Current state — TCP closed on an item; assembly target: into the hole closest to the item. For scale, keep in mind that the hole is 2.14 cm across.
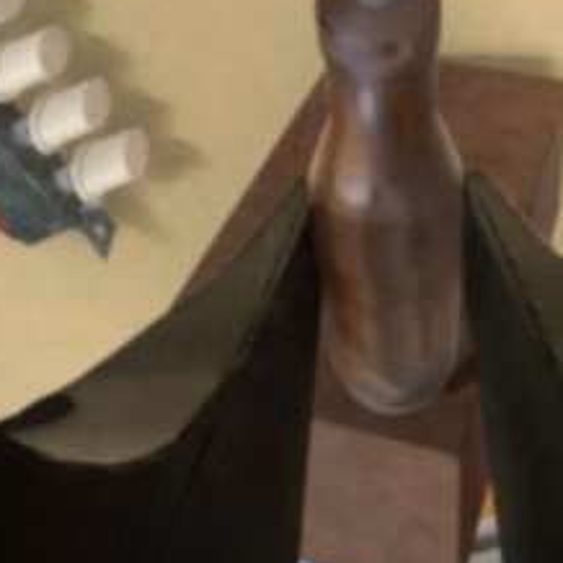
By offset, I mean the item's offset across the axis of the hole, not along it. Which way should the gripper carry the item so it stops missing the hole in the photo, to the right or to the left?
It should carry it to the right.
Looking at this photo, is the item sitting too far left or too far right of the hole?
It's sitting too far left.
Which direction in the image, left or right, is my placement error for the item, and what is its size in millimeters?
Left, 2.1 mm
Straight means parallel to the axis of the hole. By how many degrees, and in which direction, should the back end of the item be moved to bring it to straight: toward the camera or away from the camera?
11°, away from the camera
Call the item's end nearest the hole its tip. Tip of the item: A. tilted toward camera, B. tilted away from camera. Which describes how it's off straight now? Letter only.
B
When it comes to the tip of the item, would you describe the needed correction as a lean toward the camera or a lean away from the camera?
Toward
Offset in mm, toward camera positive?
12.7 mm
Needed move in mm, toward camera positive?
-12.7 mm
